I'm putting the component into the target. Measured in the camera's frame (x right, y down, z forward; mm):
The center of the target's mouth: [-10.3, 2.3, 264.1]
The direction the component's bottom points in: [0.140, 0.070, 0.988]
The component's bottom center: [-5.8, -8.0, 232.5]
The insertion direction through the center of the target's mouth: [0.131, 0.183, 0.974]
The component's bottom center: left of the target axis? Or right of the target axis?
Right

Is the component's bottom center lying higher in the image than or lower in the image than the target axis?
Higher

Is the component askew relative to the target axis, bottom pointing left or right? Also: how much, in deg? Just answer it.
1° right

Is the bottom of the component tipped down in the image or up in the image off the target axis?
Up
